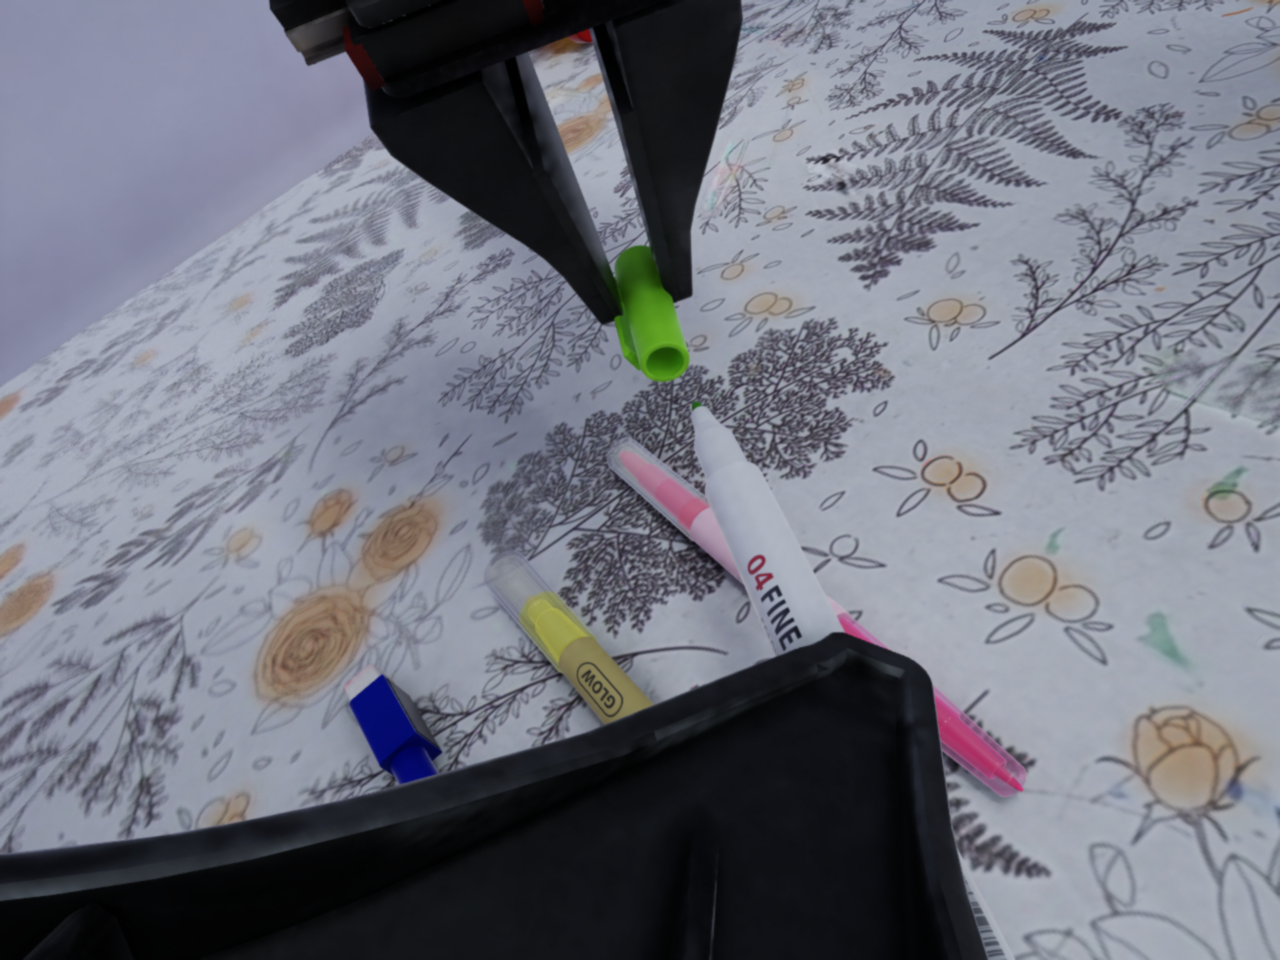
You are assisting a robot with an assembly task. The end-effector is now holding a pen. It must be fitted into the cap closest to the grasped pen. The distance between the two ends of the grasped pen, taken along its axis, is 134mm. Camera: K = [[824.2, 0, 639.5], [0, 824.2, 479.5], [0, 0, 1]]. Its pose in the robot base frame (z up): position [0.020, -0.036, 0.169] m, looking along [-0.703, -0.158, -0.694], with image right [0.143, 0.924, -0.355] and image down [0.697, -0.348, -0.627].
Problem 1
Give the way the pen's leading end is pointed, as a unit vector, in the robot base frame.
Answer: [-1.00, -0.10, 0.00]
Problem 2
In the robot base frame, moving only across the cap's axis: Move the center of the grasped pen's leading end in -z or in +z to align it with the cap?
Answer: -z
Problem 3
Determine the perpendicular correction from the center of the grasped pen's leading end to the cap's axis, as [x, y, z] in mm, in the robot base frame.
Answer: [0.0, -4.6, -8.9]
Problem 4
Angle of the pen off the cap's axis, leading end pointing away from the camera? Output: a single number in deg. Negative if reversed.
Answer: 1
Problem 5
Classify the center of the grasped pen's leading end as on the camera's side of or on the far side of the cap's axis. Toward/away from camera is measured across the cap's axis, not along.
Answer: Camera's side
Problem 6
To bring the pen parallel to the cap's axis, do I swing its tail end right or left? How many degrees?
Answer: 6° left
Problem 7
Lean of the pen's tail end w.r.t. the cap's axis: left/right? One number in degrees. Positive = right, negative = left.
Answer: 6
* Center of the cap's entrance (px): (665, 362)
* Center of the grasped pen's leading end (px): (694, 402)
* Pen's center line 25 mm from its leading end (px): (735, 489)
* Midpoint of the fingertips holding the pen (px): (776, 687)
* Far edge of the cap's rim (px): (669, 376)
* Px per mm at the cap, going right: 4.5
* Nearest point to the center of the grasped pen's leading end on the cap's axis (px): (686, 441)
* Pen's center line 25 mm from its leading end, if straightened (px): (722, 495)
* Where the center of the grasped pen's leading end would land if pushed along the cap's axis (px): (671, 324)
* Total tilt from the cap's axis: 6°
